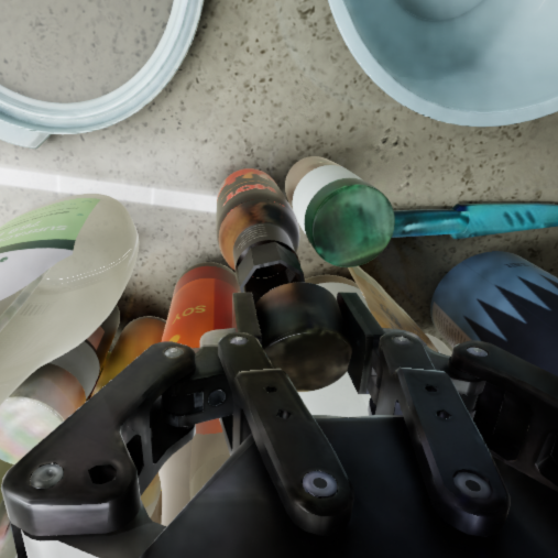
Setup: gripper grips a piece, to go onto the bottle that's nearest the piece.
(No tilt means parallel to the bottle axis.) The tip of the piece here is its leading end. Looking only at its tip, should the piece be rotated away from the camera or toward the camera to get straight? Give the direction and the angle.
Away from the camera, 15°
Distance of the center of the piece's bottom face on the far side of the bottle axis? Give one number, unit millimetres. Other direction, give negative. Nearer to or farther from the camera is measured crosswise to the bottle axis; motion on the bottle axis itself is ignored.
5.8
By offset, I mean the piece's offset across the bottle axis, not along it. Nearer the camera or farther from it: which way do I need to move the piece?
Nearer the camera.
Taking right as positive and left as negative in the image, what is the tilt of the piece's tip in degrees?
4°
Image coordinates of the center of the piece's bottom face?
(294, 315)
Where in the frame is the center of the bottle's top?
(273, 291)
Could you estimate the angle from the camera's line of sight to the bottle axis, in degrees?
26
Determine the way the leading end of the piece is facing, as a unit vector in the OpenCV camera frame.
[-0.01, -0.66, 0.75]
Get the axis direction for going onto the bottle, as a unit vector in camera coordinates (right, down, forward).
[-0.01, -0.44, 0.90]
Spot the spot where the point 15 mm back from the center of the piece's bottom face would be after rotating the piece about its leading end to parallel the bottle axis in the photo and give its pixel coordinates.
(301, 335)
